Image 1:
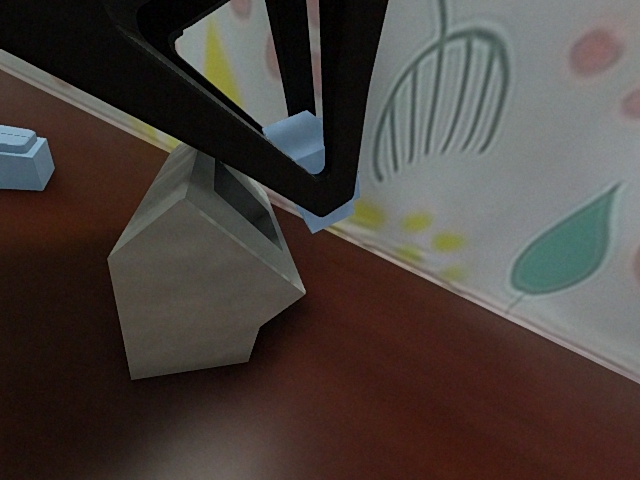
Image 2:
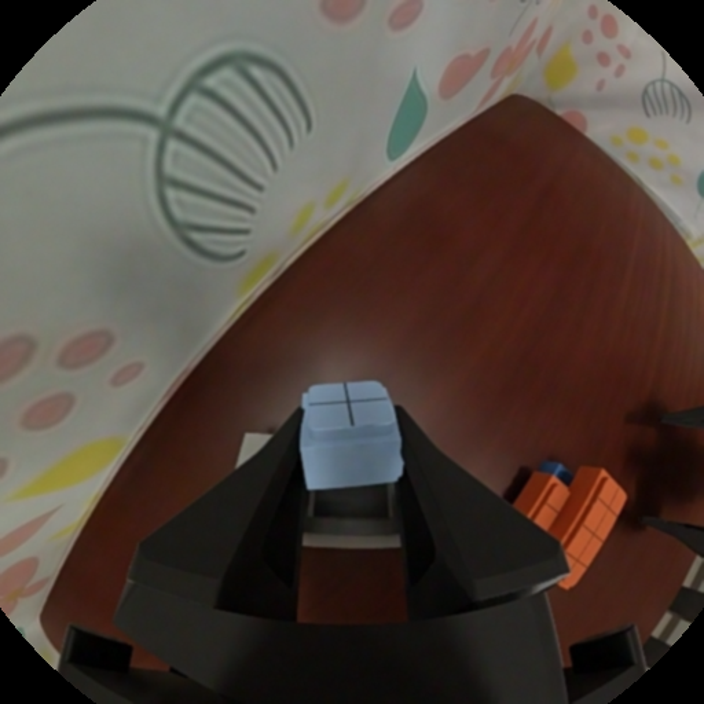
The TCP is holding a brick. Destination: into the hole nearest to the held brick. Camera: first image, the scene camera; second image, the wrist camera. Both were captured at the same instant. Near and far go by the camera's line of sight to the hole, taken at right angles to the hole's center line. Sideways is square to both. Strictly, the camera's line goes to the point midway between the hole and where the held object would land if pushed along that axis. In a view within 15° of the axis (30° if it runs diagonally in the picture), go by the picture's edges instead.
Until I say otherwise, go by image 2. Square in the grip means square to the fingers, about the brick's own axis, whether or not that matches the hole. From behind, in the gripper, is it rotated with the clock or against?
against

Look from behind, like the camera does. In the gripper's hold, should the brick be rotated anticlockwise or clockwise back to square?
It should be rotated clockwise by 6 degrees.

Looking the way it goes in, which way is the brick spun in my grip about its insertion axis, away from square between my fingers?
Counterclockwise

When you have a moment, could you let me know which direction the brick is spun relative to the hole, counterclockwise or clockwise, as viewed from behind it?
Counterclockwise

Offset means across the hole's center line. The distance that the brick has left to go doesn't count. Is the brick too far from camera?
Yes

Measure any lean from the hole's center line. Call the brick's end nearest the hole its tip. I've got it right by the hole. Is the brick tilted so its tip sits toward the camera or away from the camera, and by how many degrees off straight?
Tip toward the camera, 15°

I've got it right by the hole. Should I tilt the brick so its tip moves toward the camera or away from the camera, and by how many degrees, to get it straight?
Tip away from the camera, 15°
